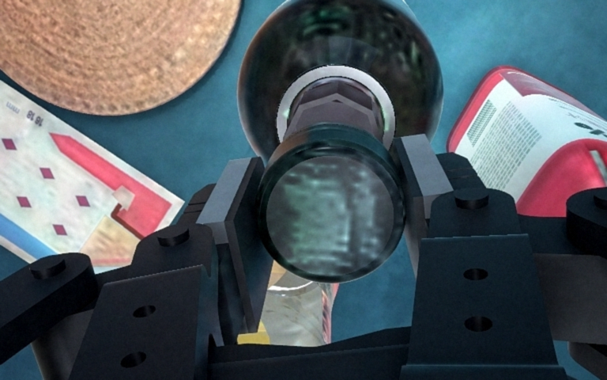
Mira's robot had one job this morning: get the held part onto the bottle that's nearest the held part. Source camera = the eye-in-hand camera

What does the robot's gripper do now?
Swing the held part's back end 3° further from the camera, pivoting on its leading end. Shift the held part 4.6 mm nearer to the camera. Then slide it straight on.
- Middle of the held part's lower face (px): (331, 187)
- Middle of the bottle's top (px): (332, 143)
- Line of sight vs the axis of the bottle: 17°
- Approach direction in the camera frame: [0.08, -0.35, 0.93]
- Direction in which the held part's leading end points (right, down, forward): [0.05, -0.30, 0.95]
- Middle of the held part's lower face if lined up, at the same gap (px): (329, 167)
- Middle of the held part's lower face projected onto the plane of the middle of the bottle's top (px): (333, 161)
